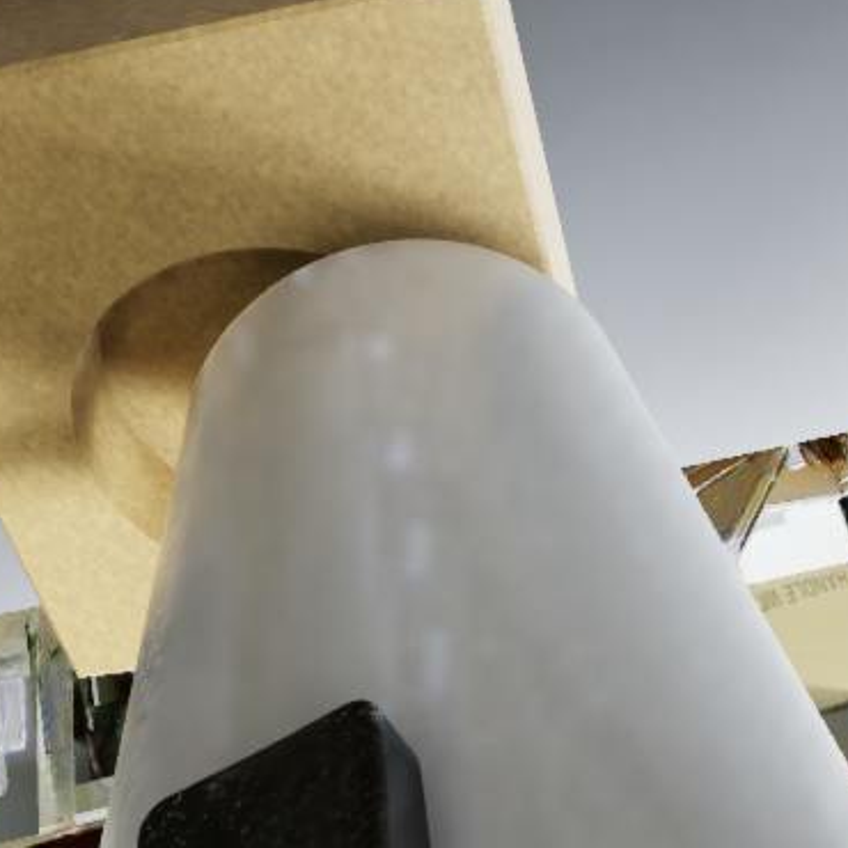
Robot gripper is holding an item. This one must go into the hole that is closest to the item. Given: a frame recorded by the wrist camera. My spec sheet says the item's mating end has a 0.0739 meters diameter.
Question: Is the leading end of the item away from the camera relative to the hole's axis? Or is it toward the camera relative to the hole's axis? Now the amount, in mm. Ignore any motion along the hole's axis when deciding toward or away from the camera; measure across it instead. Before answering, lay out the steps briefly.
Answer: Leading end at [407, 429], hole at [283, 429]
Gap along the axis ≈ 9.1 mm
Pushed straight in, it lands at [411, 394]
Its miss has a component of 54.6 px toward the camera
Scale that way ≈ 4.55 px/mm
Offset = 54.6 / 4.55 = 12.0 mm
Final answer: toward, 12.0 mm

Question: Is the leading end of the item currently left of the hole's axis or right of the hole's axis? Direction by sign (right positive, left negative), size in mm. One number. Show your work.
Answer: Leading end at [407, 429], hole at [283, 429]
Gap along the axis ≈ 9.1 mm
Pushed straight in, it lands at [411, 394]
Its miss has a component of 120.4 px right
Scale that way ≈ 5.8 px/mm
Offset = 120.4 / 5.8 = 20.8 mm
Final answer: 20.8

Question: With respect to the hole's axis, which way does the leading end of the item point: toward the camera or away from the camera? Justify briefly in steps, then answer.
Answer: Leading end at [407, 429]
50 mm back along its center line: [443, 654]
If it were straight, that would be at [383, 683]
The difference has a component of 32.3 px toward the camera
At about 5.39 px/mm, that's 32.3 / 5.39 = 6.0 mm
Its tail end leans asin(6.0 / 50) = 7° that way, so its leading end points away from the camera
Final answer: away

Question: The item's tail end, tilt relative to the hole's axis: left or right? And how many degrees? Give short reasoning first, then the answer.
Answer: Leading end at [407, 429]
50 mm back along its center line: [443, 654]
If it were straight, that would be at [383, 683]
The difference has a component of 54.0 px right
At about 7.68 px/mm, that's 54.0 / 7.68 = 7.0 mm
Its tail end leans asin(7.0 / 50) = 8° that way, so its leading end points left
Final answer: right, 8°
